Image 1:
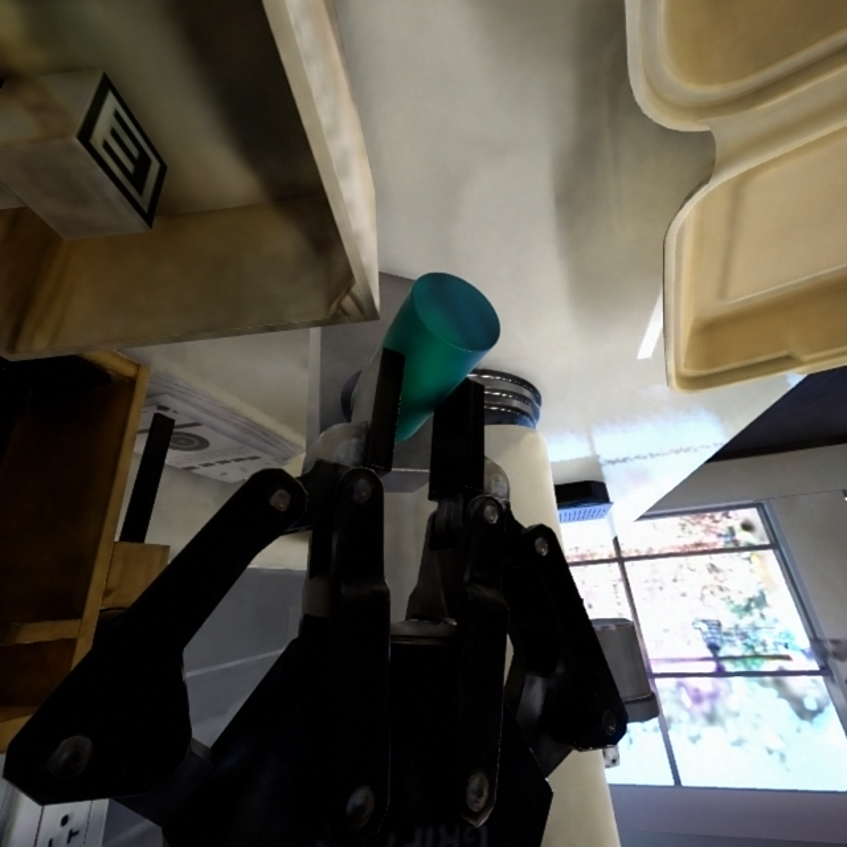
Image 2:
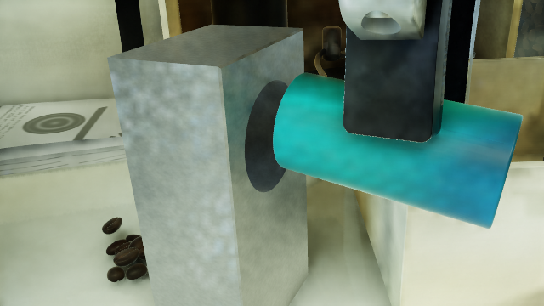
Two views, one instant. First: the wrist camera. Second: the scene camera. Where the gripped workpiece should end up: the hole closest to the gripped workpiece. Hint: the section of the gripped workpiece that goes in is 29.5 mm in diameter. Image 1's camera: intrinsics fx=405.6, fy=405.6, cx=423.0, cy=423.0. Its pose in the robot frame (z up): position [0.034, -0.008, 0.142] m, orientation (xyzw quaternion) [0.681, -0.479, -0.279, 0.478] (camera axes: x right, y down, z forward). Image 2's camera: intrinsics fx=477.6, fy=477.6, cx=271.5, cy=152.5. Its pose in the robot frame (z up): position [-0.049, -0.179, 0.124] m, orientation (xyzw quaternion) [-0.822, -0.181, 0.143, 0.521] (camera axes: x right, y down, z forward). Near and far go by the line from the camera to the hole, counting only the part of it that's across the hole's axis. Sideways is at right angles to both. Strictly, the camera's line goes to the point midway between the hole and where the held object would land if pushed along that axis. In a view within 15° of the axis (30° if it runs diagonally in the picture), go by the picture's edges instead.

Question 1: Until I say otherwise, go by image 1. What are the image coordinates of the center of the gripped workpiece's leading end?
(386, 409)
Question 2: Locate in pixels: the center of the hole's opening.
(382, 404)
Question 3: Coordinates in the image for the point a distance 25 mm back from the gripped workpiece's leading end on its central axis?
(411, 374)
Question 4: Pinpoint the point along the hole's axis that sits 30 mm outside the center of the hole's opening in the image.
(407, 369)
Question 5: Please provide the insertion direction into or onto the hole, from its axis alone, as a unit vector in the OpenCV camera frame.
[-0.39, 0.39, 0.84]
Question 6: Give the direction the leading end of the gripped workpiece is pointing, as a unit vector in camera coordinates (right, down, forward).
[-0.42, 0.46, 0.78]
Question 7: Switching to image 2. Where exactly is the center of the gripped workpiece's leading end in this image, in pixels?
(296, 120)
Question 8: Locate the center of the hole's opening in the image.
(272, 136)
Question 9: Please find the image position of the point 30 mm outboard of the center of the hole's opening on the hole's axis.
(367, 150)
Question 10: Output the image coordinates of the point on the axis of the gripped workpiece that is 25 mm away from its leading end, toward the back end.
(376, 140)
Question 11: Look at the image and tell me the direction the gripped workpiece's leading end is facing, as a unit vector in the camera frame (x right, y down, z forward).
[-0.87, -0.25, 0.42]
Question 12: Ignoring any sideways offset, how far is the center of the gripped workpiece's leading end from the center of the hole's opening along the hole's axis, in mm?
7.6 mm
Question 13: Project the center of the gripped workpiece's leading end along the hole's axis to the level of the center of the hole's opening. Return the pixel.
(273, 117)
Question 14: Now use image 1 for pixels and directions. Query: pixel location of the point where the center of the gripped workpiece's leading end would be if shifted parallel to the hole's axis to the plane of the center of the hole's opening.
(380, 416)
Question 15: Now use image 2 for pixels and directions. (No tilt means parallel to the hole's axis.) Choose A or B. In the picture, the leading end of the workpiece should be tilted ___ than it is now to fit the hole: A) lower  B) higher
A
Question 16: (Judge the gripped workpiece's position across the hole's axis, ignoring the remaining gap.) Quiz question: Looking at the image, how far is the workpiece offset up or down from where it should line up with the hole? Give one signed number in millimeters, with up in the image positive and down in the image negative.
+5.8 mm
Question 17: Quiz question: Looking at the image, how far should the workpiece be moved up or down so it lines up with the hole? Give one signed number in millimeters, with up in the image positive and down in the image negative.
-5.8 mm
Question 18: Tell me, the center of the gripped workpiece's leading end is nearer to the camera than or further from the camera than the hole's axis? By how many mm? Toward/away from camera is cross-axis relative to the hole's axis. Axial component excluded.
1.5 mm nearer
